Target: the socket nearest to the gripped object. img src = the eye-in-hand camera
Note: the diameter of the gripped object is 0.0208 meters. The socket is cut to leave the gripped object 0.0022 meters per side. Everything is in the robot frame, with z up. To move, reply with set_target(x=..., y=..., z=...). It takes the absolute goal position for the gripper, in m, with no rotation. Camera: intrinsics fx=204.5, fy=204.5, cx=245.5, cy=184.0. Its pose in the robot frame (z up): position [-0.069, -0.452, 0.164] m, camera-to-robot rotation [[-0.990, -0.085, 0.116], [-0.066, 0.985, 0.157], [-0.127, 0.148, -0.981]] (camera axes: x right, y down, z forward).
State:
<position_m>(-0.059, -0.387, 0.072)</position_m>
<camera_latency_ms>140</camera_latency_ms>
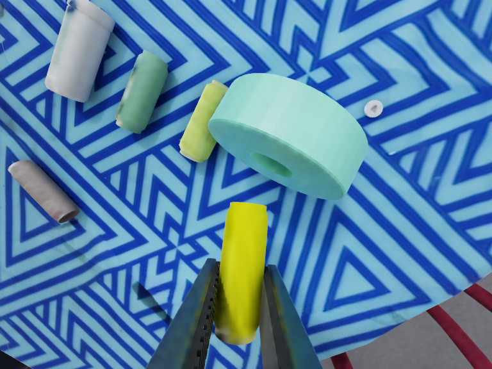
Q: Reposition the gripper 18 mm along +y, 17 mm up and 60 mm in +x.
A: set_target(x=0.001, y=-0.369, z=0.089)
